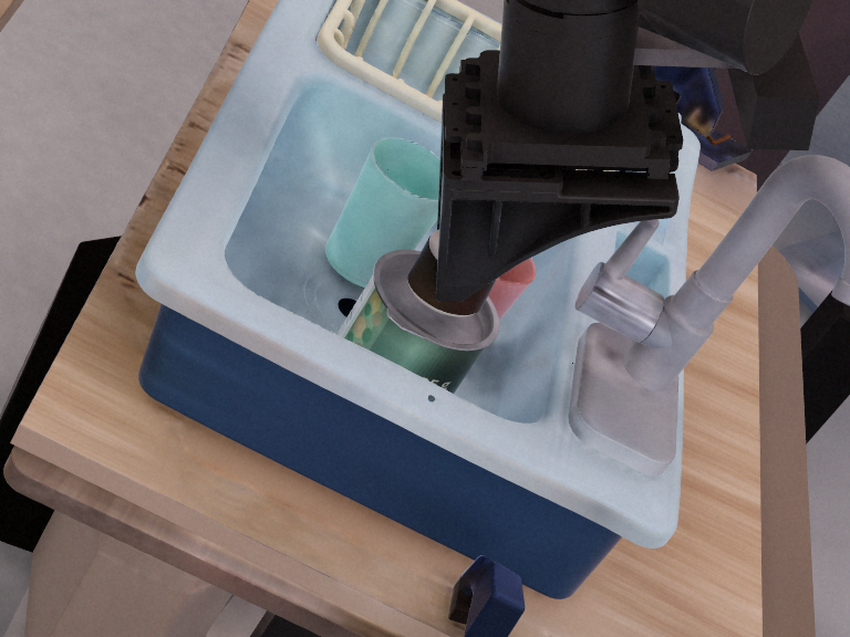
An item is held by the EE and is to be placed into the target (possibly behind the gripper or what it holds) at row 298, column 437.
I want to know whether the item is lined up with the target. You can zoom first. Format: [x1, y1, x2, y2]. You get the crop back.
[330, 210, 550, 430]
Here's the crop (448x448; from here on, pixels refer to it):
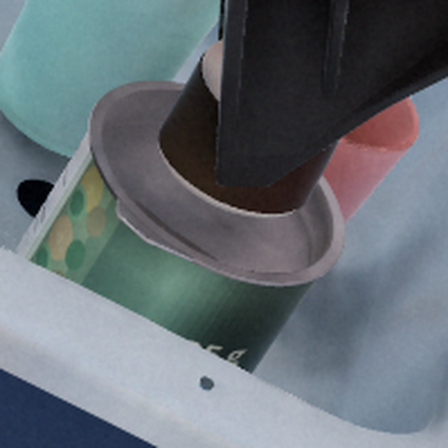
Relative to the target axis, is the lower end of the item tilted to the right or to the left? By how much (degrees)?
2° right
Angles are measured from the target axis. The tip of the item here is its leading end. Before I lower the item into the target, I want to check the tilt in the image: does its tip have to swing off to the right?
No
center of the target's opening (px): (218, 179)
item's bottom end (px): (226, 179)
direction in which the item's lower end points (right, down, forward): [-0.41, 0.71, 0.57]
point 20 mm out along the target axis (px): (258, 117)
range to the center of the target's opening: 80.1 cm
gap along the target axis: 1 mm
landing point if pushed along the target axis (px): (225, 182)
